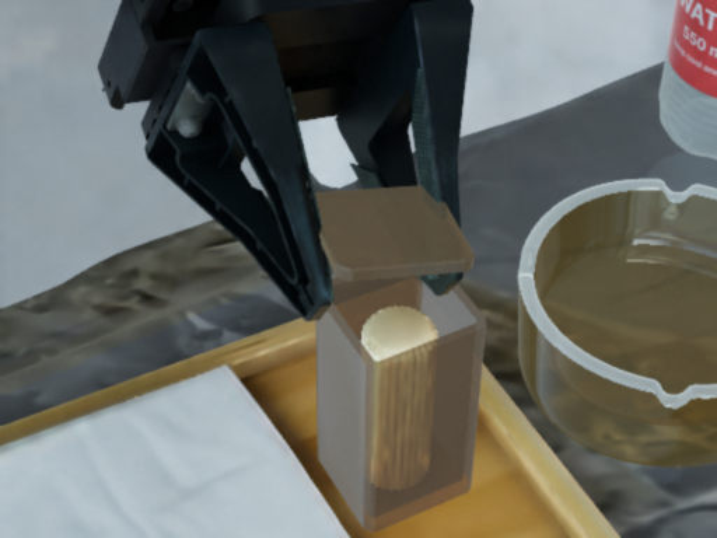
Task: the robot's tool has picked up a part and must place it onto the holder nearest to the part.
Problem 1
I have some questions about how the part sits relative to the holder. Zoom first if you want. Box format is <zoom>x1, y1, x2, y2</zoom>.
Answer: <zoom>130, 60, 510, 440</zoom>
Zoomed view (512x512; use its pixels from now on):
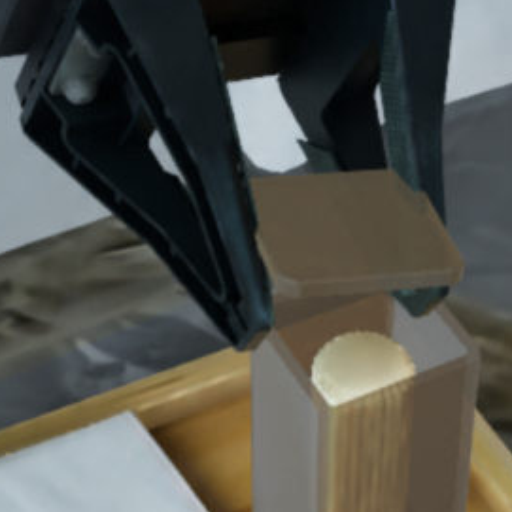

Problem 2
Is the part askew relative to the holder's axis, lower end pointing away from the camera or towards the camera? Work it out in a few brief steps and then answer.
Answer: If it were straight, the part would be seen about 48° from end-on
It's seen about 56° from end-on
Its rear end leans 56 - 48 = 8° away from the camera, so its lower end points towards the camera
Final answer: Towards

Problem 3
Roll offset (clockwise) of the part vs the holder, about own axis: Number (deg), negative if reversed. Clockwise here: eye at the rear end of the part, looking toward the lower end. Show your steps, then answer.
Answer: Across its lower end, its midline runs from [255, 244] to [437, 230]
Matched to the holder, that would run from [263, 256] to [429, 219]
So it's rolled about 13° clockwise
Final answer: 13

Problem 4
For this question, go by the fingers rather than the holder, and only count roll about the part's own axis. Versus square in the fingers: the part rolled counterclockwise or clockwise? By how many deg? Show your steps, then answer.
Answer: Across its lower end, its midline runs from [255, 244] to [437, 230]
Square in the fingers, that would run from [262, 255] to [429, 220]
So it's rolled about 12° clockwise
Final answer: Clockwise, 12°

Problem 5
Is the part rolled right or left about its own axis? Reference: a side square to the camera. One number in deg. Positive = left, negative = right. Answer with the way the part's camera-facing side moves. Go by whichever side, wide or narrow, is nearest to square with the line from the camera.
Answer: -21

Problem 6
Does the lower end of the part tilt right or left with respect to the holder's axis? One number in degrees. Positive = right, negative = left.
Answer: -5

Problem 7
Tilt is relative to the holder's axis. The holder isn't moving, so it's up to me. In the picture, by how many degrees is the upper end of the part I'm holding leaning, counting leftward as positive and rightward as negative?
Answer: -5°
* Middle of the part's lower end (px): [347, 237]
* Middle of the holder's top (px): [363, 330]
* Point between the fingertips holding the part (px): [347, 311]
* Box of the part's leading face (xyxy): [232, 180, 468, 300]
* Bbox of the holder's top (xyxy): [240, 247, 489, 421]
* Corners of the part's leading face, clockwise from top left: [232, 192], [409, 180], [468, 284], [280, 300]
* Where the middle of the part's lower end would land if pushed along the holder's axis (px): [345, 336]
